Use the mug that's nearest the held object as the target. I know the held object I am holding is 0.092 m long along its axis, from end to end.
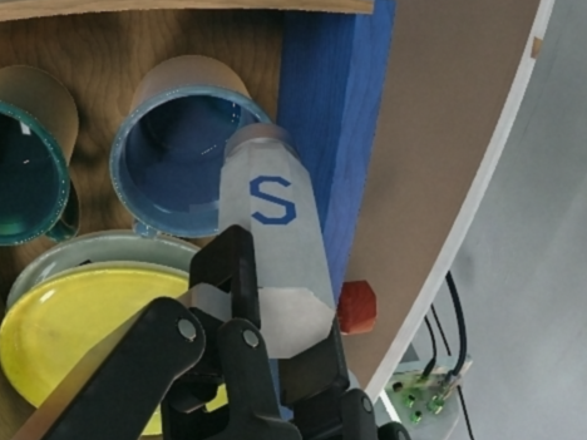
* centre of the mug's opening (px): (197, 169)
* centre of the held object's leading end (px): (261, 152)
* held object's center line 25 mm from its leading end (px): (264, 187)
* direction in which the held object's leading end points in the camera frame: [-0.01, -0.64, 0.76]
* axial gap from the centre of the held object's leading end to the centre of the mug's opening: 2.8 mm
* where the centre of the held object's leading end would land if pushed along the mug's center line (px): (260, 149)
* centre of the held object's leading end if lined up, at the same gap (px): (197, 172)
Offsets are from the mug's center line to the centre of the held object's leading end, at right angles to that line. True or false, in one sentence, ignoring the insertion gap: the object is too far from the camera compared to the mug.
False, it is not too far from the camera.
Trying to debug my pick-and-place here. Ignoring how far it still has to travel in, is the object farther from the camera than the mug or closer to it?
Closer
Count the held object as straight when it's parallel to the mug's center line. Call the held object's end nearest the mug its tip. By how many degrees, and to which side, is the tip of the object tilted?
8° to the right
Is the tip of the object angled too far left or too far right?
Too far right
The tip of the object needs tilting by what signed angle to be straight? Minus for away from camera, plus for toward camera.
-3°
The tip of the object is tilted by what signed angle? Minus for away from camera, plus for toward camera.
+3°
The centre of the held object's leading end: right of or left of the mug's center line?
right
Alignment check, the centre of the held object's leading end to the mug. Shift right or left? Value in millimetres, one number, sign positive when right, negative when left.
-28.7
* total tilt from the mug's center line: 9°
